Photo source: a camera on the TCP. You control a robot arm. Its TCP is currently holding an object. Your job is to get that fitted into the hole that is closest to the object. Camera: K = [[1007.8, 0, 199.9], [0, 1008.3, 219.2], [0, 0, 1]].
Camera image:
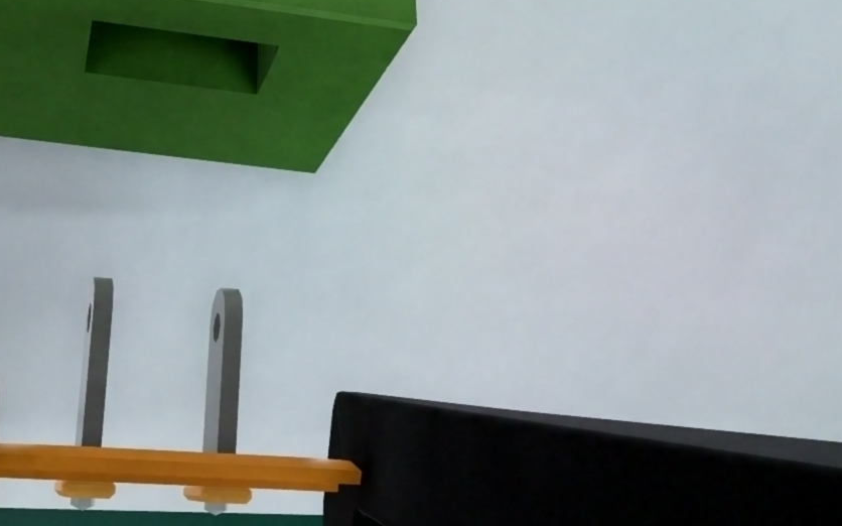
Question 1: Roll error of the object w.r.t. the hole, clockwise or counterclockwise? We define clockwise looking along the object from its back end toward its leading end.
Clockwise
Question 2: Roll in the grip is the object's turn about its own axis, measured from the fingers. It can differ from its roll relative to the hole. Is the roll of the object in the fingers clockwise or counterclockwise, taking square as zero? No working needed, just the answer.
Clockwise
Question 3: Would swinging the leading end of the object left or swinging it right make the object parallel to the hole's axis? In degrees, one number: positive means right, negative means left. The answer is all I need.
0
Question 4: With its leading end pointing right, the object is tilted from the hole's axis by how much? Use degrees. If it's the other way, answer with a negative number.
0
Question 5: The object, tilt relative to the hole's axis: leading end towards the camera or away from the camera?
Towards
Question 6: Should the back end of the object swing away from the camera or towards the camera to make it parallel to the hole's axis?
Towards
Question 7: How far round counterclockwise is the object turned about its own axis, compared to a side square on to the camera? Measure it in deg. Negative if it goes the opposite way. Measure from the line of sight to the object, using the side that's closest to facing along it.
-10
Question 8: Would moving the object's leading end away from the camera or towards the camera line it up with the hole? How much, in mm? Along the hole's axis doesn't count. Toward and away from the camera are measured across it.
Towards, 10.3 mm
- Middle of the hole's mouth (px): (179, 59)
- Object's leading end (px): (165, 284)
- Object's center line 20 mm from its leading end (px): (155, 501)
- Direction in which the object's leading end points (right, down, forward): [0.04, -0.97, 0.25]
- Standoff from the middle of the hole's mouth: 18.7 mm
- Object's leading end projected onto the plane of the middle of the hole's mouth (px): (174, 112)
